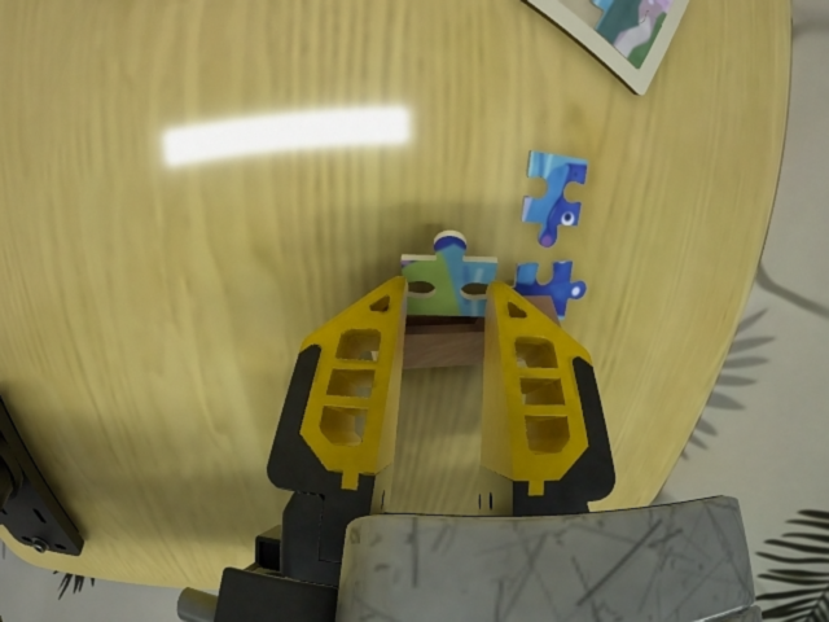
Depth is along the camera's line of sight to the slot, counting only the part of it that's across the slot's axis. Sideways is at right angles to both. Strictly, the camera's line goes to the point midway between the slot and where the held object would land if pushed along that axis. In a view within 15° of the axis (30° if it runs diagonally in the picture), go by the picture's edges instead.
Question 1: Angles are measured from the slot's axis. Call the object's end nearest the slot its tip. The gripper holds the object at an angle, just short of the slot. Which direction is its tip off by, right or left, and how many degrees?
Right, 11.8 degrees

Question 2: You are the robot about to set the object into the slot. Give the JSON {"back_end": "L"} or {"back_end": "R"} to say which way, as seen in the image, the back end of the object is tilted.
{"back_end": "L"}

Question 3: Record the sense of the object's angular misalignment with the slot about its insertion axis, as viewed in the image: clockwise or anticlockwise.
clockwise
